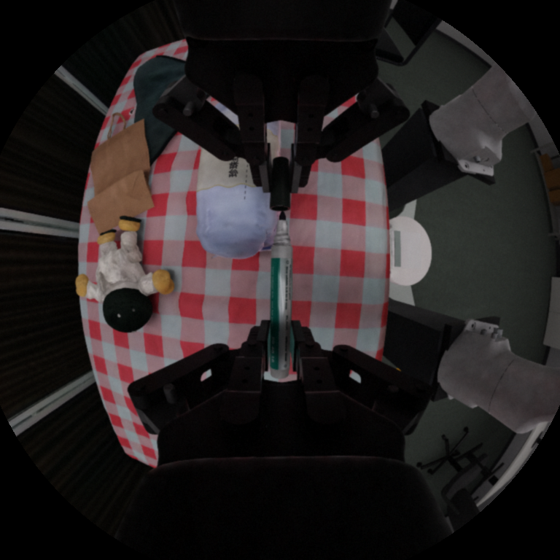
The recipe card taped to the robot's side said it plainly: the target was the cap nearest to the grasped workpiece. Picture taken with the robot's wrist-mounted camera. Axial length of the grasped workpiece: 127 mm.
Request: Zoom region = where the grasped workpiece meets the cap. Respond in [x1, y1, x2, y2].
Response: [220, 180, 320, 280]
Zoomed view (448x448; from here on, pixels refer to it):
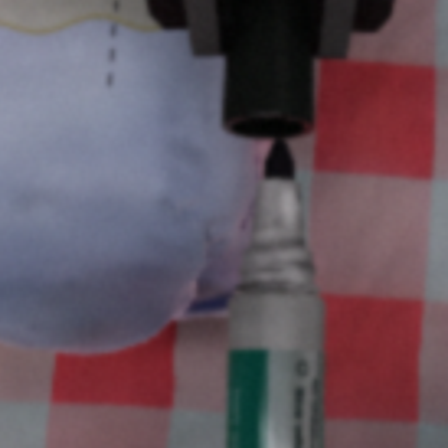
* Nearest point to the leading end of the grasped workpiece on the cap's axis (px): [268, 150]
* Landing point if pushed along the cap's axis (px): [279, 116]
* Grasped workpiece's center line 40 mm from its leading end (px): [275, 379]
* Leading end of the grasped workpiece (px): [279, 139]
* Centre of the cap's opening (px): [268, 128]
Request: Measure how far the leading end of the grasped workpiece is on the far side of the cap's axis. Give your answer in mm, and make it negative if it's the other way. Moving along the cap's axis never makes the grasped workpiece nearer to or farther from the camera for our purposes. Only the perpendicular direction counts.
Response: -7.2
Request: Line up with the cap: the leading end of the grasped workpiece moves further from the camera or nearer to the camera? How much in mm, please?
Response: Further, 7.2 mm
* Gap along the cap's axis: 4.0 mm
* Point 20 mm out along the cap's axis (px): [266, 240]
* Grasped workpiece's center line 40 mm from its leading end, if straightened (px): [276, 380]
